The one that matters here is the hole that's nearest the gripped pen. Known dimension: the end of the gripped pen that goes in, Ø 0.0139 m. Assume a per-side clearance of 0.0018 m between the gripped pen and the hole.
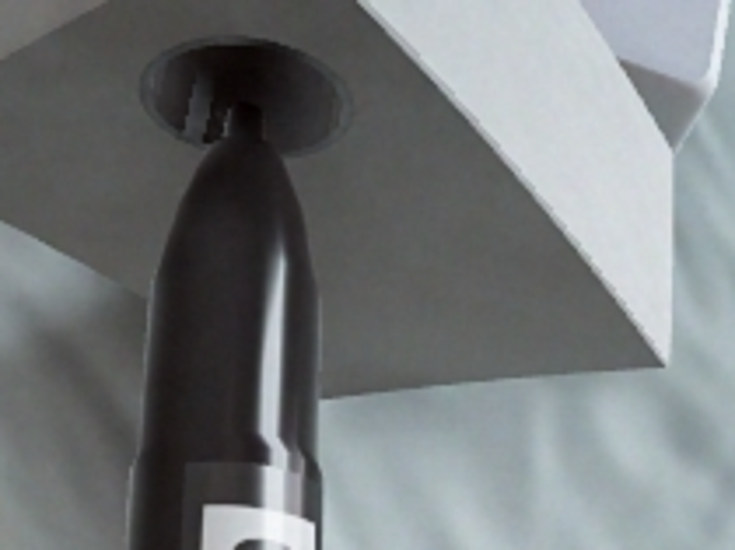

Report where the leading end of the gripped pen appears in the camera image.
[246, 102]

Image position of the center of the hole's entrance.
[246, 102]

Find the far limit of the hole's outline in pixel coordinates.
[236, 152]

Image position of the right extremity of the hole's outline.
[342, 119]

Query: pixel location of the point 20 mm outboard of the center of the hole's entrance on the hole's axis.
[211, 285]

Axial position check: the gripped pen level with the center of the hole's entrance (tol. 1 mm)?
Yes

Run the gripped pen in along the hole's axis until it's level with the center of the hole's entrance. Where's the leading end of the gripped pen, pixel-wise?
[246, 100]

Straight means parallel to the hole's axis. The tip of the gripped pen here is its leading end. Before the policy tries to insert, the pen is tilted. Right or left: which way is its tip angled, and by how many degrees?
Left, 5 degrees

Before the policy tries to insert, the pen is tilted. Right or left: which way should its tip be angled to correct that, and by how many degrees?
Right, 5 degrees

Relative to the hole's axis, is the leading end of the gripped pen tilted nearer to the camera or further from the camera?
Further
